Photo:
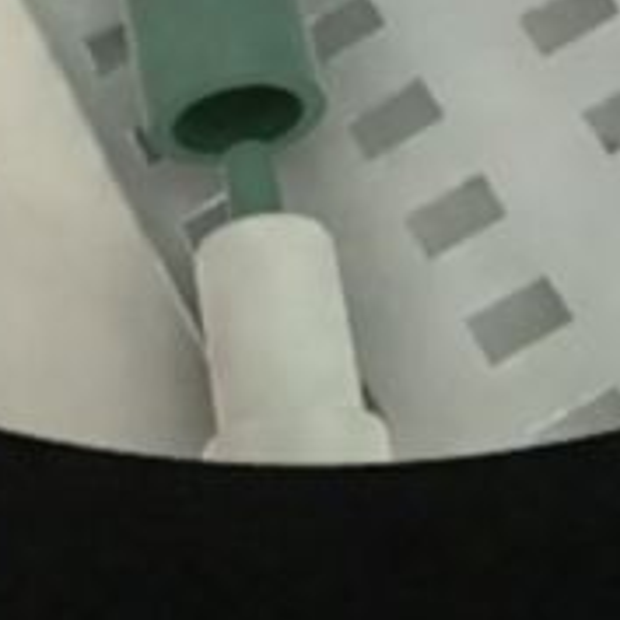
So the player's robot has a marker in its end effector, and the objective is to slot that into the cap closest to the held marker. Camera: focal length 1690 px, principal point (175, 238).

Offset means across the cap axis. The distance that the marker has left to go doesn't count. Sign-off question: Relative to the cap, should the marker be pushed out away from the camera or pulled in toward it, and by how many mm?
Out away from the camera, 2.3 mm

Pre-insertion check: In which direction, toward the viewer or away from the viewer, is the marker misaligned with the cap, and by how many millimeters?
Toward the viewer, 2.3 mm

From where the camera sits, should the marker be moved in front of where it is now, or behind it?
behind

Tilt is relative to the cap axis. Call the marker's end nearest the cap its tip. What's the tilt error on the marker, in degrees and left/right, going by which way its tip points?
3° right

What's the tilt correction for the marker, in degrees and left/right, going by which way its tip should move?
3° left

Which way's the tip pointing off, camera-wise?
Away from the camera.

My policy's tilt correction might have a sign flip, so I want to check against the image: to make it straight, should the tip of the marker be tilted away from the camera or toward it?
The tip should be tilted toward the camera.
